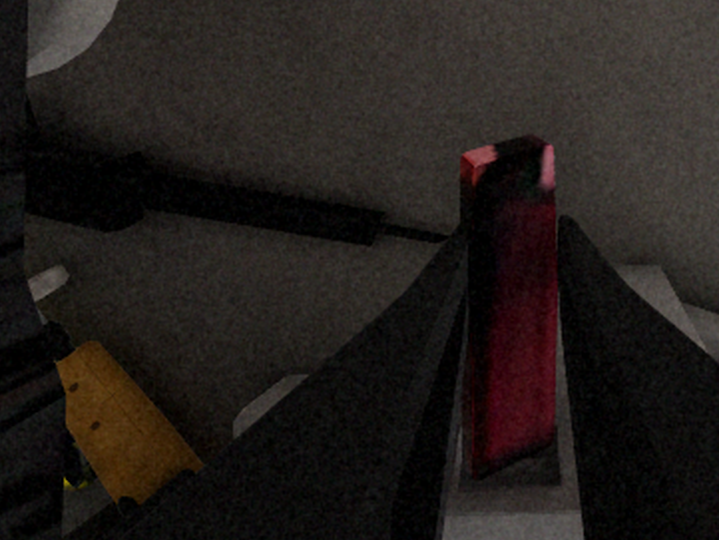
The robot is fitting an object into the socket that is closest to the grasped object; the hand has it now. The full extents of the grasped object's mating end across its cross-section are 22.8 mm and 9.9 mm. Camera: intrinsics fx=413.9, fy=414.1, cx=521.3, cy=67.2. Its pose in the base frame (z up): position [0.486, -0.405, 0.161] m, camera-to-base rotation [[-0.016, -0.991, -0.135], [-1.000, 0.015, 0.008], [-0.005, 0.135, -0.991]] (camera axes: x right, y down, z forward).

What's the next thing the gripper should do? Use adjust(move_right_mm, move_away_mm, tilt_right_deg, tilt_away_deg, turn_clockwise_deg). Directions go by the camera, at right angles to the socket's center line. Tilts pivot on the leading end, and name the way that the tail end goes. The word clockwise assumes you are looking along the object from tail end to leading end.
adjust(0.2, 2.0, 0, 0, 25)
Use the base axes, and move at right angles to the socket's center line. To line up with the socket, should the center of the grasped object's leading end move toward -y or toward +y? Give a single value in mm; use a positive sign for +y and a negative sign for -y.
0.0
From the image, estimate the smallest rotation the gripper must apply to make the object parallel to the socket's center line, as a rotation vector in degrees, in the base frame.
[0, 0, 0]
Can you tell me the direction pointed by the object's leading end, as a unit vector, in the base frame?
[-1.00, 0.01, 0.00]
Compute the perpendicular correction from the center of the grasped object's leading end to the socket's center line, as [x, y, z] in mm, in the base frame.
[0.0, 0.0, -2.0]
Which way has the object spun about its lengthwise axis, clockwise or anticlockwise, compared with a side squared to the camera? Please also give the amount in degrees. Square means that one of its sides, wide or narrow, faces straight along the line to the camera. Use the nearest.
anticlockwise, 22 deg
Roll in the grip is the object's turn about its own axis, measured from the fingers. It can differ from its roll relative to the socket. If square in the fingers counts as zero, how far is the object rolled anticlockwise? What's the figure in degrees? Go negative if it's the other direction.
+24
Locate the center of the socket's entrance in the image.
[508, 454]
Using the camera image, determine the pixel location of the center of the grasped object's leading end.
[508, 447]
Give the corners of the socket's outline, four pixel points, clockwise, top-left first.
[460, 426], [559, 424], [564, 486], [451, 487]
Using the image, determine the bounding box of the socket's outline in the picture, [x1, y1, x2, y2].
[451, 424, 564, 487]
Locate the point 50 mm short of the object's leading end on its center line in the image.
[505, 271]
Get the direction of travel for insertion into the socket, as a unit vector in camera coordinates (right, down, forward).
[0.02, 0.99, 0.13]
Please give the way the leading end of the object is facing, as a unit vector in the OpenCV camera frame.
[0.01, 0.99, 0.14]
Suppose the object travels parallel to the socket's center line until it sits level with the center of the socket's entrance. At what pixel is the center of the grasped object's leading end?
[508, 462]
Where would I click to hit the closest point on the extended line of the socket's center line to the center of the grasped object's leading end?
[508, 439]
